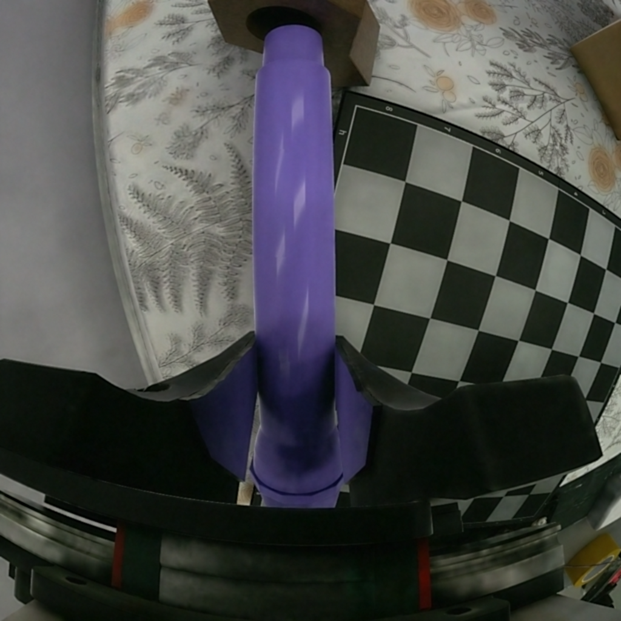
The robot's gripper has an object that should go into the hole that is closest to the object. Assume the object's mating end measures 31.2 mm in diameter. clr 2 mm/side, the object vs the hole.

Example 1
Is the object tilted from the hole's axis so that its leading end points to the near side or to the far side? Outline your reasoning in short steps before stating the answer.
Leading end at [293, 39]
50 mm back along its center line: [292, 138]
If it were straight, that would be at [269, 138]
The difference has a component of 1.8 px to the near side
At about 0.63 px/mm, that's 1.8 / 0.63 = 2.9 mm
Its tail end leans asin(2.9 / 50) = 3° that way, so its leading end points to the far side
Final answer: Far side
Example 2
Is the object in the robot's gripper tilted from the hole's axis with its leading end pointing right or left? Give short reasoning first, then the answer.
Leading end at [293, 39]
50 mm back along its center line: [292, 138]
If it were straight, that would be at [269, 138]
The difference has a component of 22.6 px right
At about 2.47 px/mm, that's 22.6 / 2.47 = 9.1 mm
Its tail end leans asin(9.1 / 50) = 10° that way, so its leading end points left
Final answer: Left
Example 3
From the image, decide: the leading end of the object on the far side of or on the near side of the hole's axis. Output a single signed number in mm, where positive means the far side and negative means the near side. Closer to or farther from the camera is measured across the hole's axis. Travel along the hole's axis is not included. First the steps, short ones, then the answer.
Leading end at [293, 39], hole at [284, 28]
Gap along the axis ≈ 6.3 mm
Pushed straight in, it lands at [296, 28]
Its miss has a component of 2.2 px to the near side
Scale that way ≈ 1.13 px/mm
Offset = 2.2 / 1.13 = 1.9 mm
Final answer: -1.9
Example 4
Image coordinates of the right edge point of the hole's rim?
[322, 37]
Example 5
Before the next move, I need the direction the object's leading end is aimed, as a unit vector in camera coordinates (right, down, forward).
[-0.01, -0.97, -0.23]
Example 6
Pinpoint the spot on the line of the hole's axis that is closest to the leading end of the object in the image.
[281, 38]
